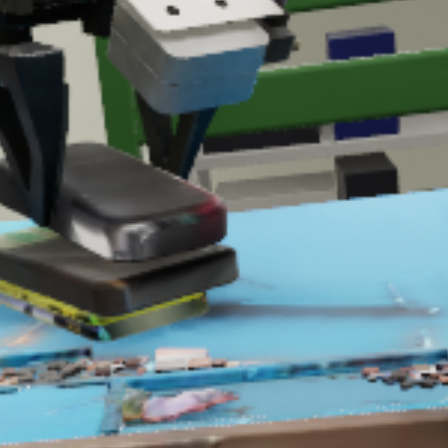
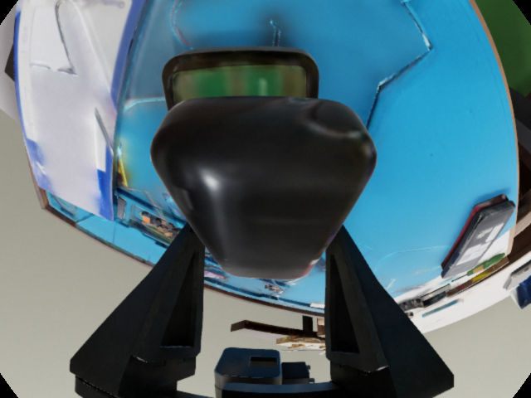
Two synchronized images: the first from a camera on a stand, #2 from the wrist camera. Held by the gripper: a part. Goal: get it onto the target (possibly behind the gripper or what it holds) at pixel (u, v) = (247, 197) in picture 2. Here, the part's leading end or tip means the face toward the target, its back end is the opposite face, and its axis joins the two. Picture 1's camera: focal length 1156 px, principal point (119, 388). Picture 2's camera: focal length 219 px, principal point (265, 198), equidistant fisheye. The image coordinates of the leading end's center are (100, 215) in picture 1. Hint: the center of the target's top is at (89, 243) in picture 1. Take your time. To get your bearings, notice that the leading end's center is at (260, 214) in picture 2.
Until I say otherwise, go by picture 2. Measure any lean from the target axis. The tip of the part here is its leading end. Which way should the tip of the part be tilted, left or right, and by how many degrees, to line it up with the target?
Right, 2 degrees
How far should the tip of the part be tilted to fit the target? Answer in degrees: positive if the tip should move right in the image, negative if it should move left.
+2°
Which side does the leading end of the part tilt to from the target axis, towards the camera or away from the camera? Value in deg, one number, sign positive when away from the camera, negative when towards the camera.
-10
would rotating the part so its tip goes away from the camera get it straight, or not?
yes
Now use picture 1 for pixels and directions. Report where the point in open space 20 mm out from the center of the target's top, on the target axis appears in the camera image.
(82, 197)
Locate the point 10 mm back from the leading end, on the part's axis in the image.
(99, 192)
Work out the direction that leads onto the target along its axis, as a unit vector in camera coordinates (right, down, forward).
[0.13, 0.94, 0.33]
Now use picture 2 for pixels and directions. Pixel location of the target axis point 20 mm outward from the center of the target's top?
(242, 229)
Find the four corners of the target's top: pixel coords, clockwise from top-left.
(155, 66), (330, 59), (295, 263), (212, 259)
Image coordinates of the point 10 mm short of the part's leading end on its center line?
(260, 233)
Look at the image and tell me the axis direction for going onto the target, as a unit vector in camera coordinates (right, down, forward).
[0.04, -0.71, 0.71]
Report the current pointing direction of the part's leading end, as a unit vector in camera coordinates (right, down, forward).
[0.03, -0.82, 0.58]
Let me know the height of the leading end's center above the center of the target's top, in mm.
10.7
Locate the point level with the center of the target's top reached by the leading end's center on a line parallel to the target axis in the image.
(262, 197)
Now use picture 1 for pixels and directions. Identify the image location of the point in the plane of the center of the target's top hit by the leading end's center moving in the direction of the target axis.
(104, 239)
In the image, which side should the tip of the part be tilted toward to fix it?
Right
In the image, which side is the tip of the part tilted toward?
Left
